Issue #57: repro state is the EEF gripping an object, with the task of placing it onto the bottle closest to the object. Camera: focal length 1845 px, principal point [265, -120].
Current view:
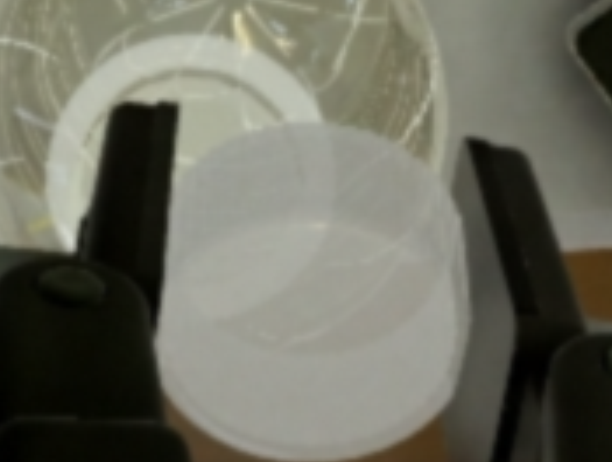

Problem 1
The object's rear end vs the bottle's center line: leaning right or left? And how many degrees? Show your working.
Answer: Leading end at [308, 249]
10 mm back along its center line: [309, 320]
If it were straight, that would be at [310, 278]
The difference has a component of 0.5 px left
At about 11.28 px/mm, that's 0.5 / 11.28 = 0.0 mm
Its rear end leans asin(0.0 / 10) = 0° that way
=> 0°
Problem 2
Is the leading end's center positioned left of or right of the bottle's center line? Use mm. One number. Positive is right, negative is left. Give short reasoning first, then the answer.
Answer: Leading end at [308, 249], bottle at [183, 210]
Gap along the axis ≈ 16.3 mm
Pushed straight on, it lands at [306, 207]
Its miss has a component of 123.0 px right
Scale that way ≈ 9.74 px/mm
Offset = 123.0 / 9.74 = 12.6 mm
=> 12.6
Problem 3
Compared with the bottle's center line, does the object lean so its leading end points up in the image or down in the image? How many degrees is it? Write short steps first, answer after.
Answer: Leading end at [308, 249]
10 mm back along its center line: [309, 320]
If it were straight, that would be at [310, 278]
The difference has a component of 44.2 px down in the image
At about 11.11 px/mm, that's 44.2 / 11.11 = 4.0 mm
Its rear end leans asin(4.0 / 10) = 24° that way, so its leading end points up in the image
=> 24° up
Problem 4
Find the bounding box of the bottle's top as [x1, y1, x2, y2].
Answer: [67, 95, 299, 324]
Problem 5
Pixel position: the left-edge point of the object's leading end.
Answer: [153, 248]
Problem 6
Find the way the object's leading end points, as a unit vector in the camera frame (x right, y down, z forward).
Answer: [0.01, -0.45, 0.89]
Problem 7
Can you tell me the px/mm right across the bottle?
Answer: 9.7
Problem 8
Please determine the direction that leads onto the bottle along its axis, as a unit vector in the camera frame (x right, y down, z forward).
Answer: [0.01, -0.06, 1.00]
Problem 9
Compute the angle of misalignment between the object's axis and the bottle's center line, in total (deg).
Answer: 23
